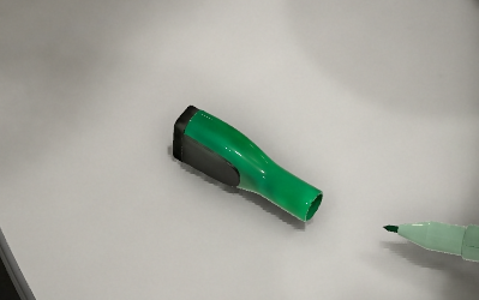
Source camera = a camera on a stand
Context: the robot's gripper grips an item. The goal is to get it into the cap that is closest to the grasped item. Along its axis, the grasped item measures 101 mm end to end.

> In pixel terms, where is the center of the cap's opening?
(314, 207)
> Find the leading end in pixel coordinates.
(381, 226)
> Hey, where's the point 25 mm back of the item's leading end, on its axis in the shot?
(466, 241)
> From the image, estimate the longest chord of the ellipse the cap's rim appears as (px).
30 px
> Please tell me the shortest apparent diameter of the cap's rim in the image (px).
8 px
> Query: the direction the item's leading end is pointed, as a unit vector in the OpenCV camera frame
[-0.95, -0.16, 0.29]
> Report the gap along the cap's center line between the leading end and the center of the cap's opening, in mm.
20.9 mm
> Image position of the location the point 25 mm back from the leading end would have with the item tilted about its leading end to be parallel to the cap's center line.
(456, 269)
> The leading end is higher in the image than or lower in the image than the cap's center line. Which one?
higher
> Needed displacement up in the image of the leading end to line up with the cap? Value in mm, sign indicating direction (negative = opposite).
-4.9
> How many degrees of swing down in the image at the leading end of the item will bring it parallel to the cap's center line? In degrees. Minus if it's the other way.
-20
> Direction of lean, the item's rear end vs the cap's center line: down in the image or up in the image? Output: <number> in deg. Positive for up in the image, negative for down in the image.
20
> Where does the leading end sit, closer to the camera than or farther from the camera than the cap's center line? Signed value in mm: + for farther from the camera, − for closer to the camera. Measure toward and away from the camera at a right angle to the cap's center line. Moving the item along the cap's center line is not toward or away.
-1.7
